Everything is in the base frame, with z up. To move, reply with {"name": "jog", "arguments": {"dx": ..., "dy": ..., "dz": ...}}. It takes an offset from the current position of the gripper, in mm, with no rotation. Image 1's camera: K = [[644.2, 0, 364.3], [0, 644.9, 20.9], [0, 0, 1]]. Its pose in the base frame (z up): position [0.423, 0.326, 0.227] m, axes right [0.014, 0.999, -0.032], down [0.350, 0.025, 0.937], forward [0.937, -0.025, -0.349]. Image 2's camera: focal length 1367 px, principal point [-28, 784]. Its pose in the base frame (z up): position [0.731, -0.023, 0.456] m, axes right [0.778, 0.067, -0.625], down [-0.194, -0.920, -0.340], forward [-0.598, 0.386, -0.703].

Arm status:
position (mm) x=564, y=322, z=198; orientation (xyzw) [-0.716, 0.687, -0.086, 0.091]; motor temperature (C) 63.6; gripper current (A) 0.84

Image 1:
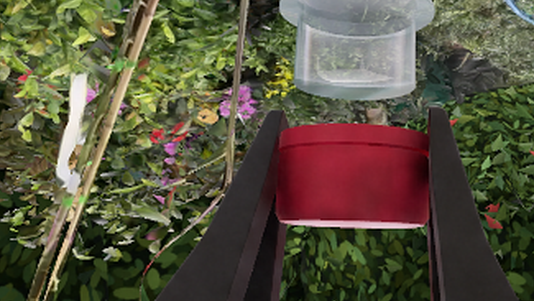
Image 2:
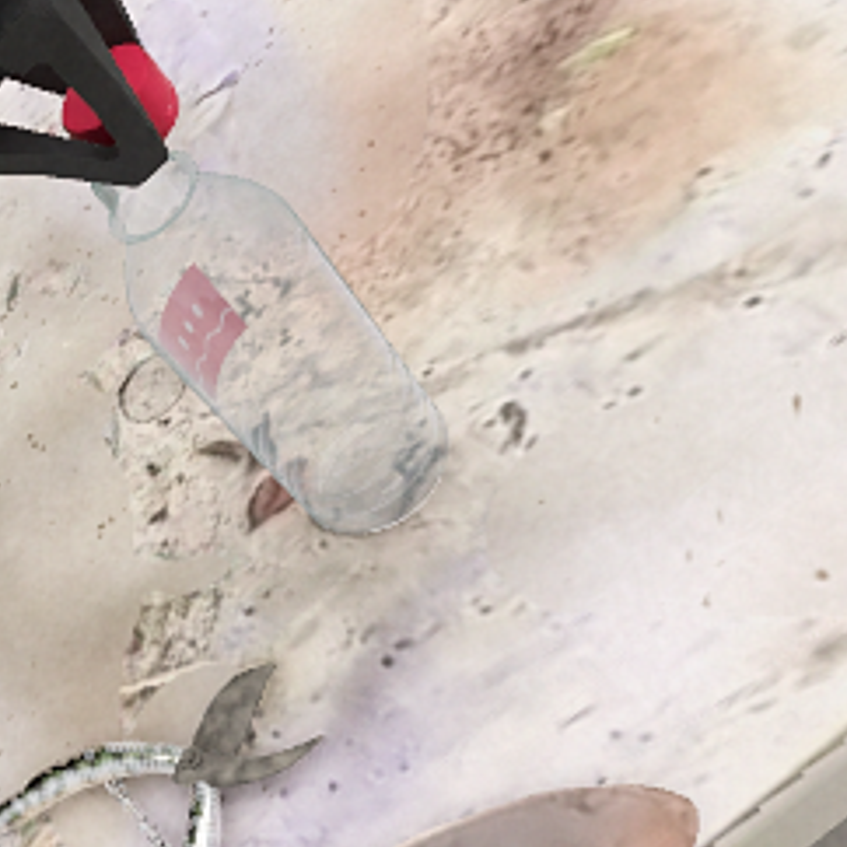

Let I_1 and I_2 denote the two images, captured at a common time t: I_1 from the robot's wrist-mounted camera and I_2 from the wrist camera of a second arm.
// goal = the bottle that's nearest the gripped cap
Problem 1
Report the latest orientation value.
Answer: [-0.716, 0.687, -0.086, 0.091]
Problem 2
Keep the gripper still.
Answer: {"name": "jog", "arguments": {"dx": 0, "dy": 0, "dz": 0}}
